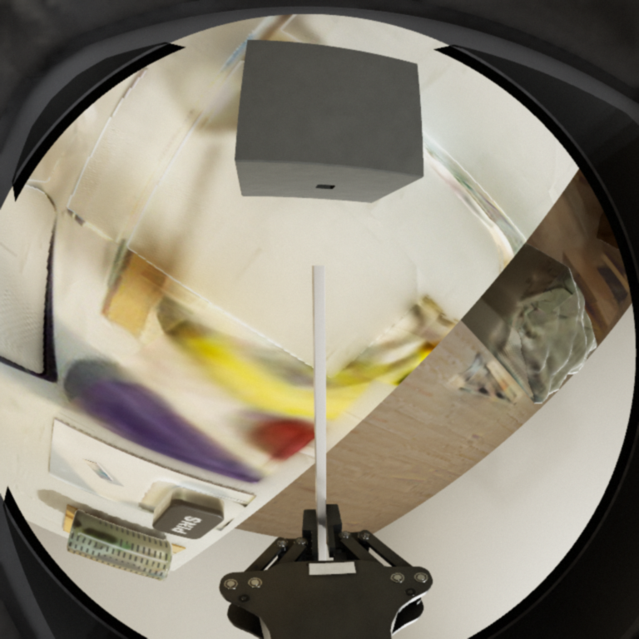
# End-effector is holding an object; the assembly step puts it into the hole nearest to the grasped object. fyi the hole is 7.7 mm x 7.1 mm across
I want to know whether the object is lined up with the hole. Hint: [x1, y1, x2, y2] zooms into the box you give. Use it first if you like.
[240, 140, 470, 370]
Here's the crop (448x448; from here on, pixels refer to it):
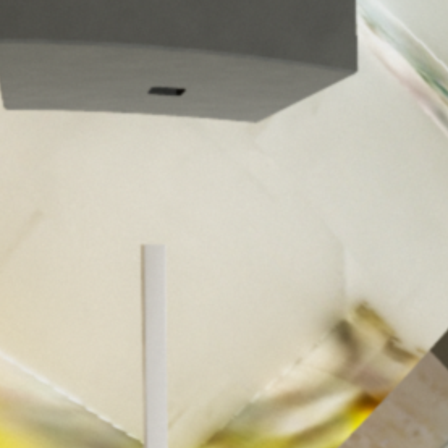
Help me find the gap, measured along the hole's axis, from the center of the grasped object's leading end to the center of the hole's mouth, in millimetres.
34.3 mm
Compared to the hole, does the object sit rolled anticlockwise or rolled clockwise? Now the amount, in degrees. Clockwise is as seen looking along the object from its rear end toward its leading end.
Can't tell exactly from this view: probably between 18 degrees clockwise and 15 degrees anticlockwise. A closer look or another angle would help.
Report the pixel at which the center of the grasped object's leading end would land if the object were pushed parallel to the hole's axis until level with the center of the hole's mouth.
(156, 98)
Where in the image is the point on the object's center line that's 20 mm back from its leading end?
(153, 330)
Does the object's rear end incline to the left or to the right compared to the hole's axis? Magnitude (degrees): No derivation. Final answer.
right, 2 degrees
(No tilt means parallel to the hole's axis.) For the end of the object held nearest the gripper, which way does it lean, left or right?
right
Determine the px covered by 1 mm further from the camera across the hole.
1.1
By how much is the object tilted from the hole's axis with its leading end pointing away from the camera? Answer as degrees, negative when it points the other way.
0
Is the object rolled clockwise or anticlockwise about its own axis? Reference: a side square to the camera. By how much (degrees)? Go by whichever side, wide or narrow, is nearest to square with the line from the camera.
Can't tell exactly from this view: probably between 25 degrees clockwise and 8 degrees anticlockwise. I'd look again from closer, or from another side.
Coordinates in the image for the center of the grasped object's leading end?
(153, 244)
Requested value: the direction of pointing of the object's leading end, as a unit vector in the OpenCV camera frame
[-0.01, -0.99, -0.16]
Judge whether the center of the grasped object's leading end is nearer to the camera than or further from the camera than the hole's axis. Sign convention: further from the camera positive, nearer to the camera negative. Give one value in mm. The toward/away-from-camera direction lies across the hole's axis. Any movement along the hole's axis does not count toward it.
7.3
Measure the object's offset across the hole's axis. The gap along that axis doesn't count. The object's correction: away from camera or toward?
Toward the camera.
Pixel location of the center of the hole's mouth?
(166, 91)
